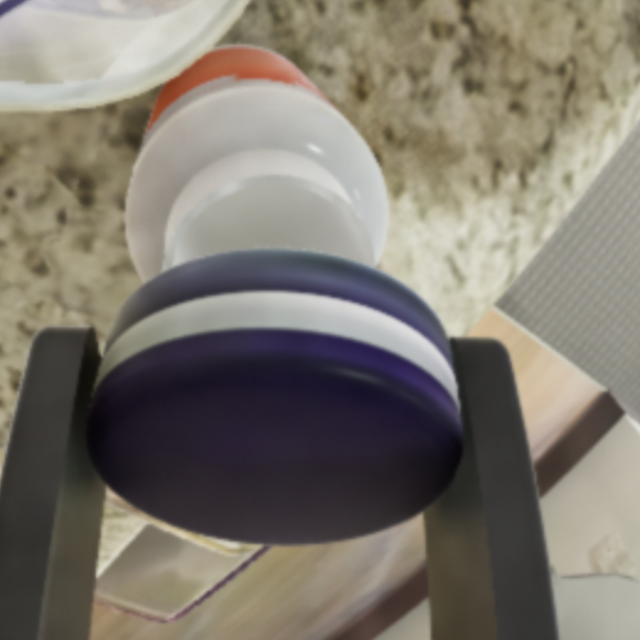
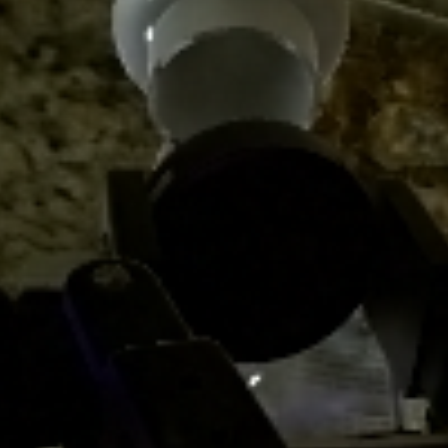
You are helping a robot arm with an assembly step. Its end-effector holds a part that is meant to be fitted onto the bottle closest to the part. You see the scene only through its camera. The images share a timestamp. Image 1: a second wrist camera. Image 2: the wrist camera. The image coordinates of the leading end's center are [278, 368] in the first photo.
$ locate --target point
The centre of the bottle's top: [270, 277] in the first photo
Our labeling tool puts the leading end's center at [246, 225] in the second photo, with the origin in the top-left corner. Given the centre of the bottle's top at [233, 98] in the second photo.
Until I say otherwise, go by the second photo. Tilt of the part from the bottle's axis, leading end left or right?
left

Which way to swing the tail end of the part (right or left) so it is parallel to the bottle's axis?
left
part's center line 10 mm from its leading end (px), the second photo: [258, 252]
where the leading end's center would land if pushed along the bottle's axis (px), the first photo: [256, 260]
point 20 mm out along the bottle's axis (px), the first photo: [285, 344]
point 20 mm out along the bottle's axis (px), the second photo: [235, 170]

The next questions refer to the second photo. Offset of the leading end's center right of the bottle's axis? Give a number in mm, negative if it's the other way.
1.8

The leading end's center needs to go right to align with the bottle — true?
no

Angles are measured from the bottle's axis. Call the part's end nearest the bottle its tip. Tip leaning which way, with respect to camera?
Away from the camera.

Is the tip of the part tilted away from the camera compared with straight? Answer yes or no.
yes

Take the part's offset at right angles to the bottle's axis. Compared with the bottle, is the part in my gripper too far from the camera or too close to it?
It's too far from the camera.

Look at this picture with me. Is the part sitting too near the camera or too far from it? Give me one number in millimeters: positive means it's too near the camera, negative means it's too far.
-3.3 mm
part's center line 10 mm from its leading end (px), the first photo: [274, 442]
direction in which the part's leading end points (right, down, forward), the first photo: [0.09, -0.68, 0.72]
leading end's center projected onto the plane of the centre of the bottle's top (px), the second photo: [243, 111]

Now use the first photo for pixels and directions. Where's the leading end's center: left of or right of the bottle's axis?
left
